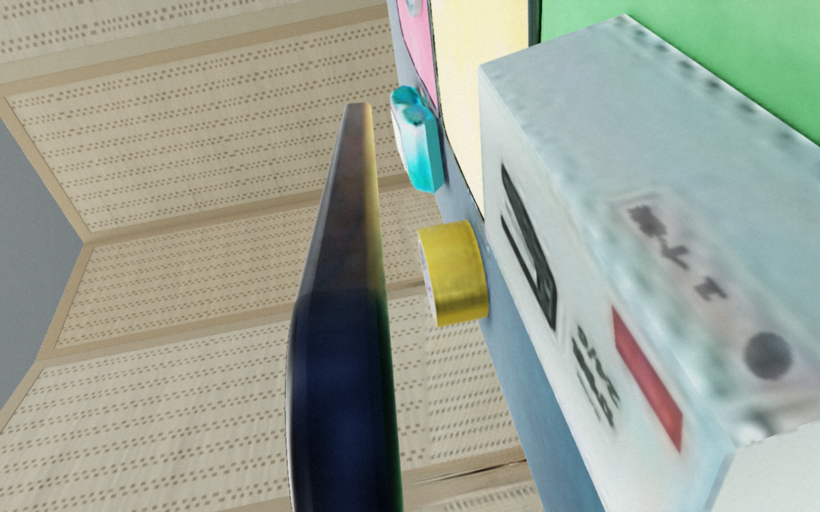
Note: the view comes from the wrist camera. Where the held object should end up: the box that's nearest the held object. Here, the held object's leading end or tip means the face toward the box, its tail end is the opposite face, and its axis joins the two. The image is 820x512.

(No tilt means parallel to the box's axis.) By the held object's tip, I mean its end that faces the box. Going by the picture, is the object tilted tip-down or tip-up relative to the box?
tip-down
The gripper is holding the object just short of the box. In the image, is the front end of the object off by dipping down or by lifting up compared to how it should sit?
down
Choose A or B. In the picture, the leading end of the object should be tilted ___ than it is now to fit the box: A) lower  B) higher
B
